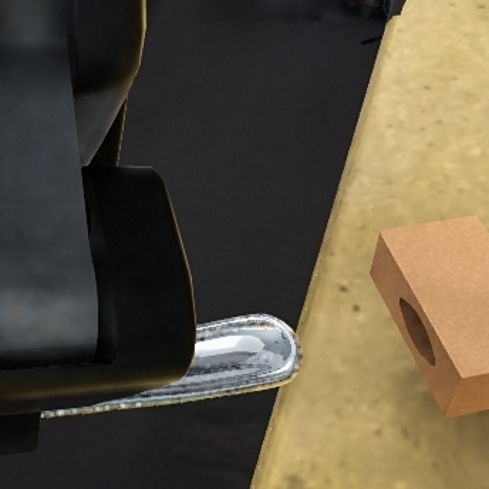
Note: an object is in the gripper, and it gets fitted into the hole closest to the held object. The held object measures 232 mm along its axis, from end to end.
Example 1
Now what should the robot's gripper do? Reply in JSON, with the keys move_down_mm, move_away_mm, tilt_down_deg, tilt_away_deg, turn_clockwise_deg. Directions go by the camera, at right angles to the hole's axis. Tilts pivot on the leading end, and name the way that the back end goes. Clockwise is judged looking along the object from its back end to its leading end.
{"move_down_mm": 2.4, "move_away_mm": 6.5, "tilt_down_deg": 0, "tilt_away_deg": 0, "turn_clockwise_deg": 0}
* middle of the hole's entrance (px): (416, 330)
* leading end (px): (300, 342)
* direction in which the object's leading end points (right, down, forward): [0.95, -0.17, 0.25]
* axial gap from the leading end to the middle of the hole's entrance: 31.8 mm
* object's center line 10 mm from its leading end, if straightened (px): (258, 350)
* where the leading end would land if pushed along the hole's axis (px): (426, 319)
